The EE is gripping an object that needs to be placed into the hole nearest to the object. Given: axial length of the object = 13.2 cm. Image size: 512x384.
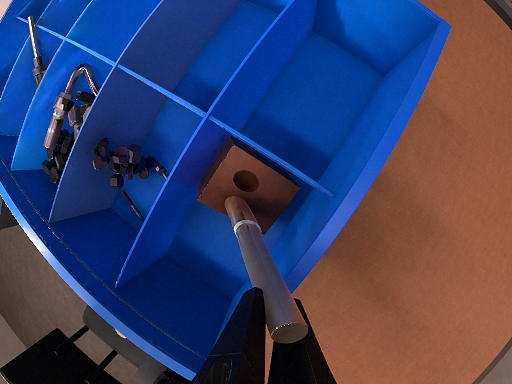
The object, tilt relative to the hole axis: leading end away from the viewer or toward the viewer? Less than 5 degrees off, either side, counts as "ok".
ok
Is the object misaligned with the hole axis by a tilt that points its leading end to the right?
No
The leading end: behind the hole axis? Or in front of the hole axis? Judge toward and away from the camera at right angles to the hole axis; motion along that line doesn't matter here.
Behind
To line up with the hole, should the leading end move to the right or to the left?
Right
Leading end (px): [236, 204]
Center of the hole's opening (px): [246, 181]
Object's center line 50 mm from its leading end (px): [248, 234]
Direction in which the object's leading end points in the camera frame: [-0.24, -0.37, 0.90]
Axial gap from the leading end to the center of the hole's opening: 7.1 mm
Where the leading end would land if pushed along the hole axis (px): [235, 200]
